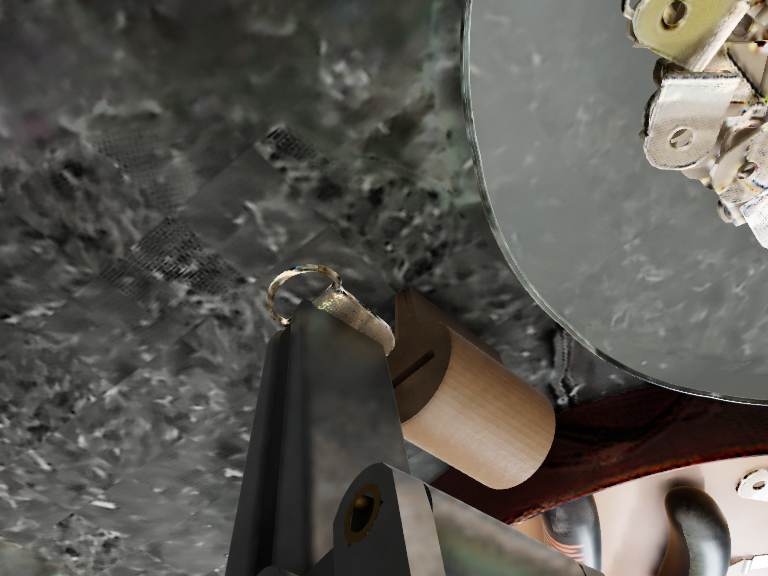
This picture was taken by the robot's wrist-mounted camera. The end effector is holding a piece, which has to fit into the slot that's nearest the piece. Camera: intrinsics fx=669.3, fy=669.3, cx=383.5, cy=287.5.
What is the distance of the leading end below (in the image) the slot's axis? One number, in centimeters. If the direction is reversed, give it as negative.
0.06
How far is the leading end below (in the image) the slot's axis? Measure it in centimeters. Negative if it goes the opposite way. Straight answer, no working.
0.06
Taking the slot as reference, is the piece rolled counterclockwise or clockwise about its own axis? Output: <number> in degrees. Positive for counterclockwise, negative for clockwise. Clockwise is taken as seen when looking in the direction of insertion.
-1
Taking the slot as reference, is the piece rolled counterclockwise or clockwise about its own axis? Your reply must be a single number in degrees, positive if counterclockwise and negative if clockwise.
-1
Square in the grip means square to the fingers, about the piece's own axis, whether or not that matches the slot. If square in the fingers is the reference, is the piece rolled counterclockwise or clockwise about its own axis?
clockwise
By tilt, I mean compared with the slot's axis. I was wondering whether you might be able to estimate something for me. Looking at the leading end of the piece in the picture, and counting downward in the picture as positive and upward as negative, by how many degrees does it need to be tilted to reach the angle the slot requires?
-5°
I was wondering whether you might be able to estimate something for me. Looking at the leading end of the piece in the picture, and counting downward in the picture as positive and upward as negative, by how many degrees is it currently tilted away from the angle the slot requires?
+5°
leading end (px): x=382, y=357
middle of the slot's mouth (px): x=409, y=371
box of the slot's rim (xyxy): [384, 347, 435, 395]
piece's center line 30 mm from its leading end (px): x=278, y=276
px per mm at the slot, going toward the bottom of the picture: 4.5
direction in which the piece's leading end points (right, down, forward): [0.70, 0.59, 0.41]
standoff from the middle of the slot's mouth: 0.78 cm
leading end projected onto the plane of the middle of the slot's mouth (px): x=408, y=374
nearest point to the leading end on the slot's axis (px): x=383, y=355
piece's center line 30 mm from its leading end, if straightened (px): x=271, y=287
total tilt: 5 degrees
